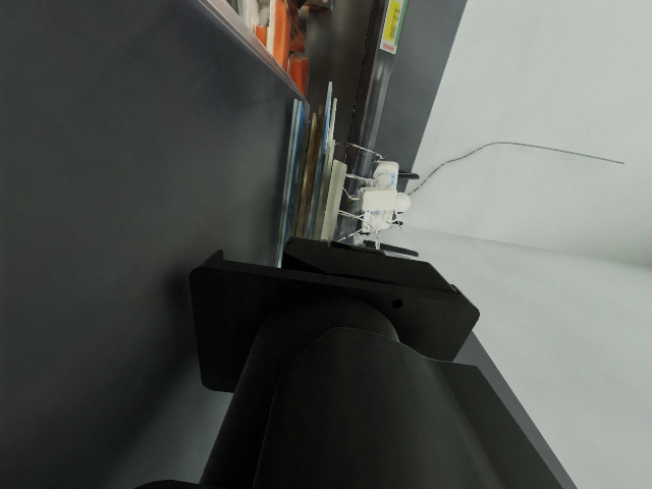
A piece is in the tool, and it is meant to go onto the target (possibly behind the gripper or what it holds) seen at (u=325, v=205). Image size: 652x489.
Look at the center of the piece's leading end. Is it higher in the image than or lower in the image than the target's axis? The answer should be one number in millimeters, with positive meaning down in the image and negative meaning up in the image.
16.6

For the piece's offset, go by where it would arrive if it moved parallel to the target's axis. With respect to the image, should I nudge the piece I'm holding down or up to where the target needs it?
up

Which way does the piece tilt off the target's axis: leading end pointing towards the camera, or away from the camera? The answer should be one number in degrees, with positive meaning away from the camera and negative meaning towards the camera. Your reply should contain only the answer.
-1

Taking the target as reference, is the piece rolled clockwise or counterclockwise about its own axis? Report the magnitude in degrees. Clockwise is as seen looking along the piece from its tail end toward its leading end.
counterclockwise, 17°

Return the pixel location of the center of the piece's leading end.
[326, 219]

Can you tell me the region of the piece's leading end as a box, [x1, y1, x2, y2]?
[314, 159, 341, 318]

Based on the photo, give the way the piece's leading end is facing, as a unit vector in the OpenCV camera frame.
[-0.99, -0.15, -0.05]

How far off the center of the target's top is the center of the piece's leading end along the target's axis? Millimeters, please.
3.8 mm

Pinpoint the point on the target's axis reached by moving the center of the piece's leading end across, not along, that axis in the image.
[328, 206]

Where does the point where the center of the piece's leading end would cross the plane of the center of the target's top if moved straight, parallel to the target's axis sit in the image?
[323, 218]
